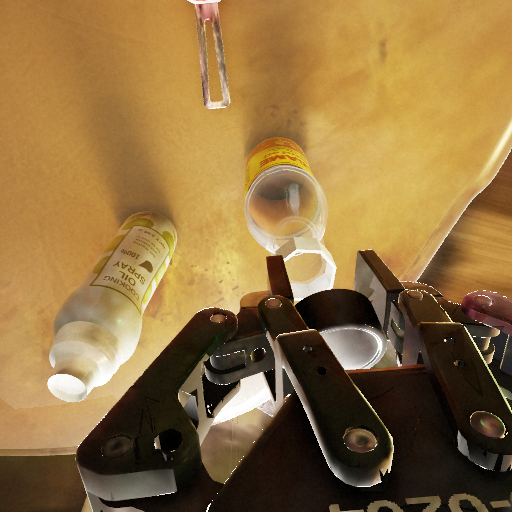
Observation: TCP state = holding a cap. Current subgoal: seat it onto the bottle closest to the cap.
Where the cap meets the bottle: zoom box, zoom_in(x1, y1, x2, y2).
zoom_in(230, 190, 440, 400)
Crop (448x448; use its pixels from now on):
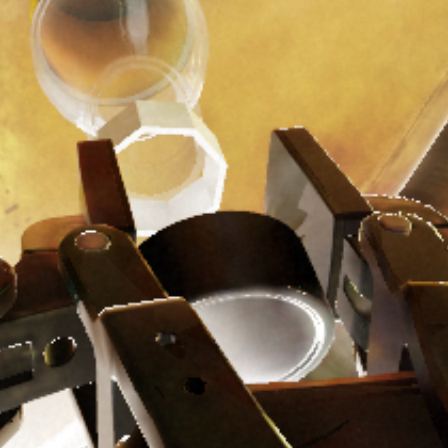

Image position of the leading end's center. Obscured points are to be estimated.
[210, 273]

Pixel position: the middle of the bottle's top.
[161, 183]

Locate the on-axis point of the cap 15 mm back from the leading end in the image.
[230, 342]

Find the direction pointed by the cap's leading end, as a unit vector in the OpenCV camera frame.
[-0.08, -0.66, 0.74]

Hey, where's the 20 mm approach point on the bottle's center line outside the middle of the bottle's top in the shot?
[174, 233]

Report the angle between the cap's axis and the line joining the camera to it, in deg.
53°

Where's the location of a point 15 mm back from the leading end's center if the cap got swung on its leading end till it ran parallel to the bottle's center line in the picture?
[227, 327]

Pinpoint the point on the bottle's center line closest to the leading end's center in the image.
[186, 281]

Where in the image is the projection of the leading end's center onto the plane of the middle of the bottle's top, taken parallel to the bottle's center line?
[180, 176]

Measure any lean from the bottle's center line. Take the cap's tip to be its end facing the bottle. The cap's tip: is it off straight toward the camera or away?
Toward, by 15°.

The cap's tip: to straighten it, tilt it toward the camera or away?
Away, by 15°.

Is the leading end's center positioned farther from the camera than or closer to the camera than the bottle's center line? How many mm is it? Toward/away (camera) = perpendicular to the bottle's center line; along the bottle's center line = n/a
Closer, 0.4 mm
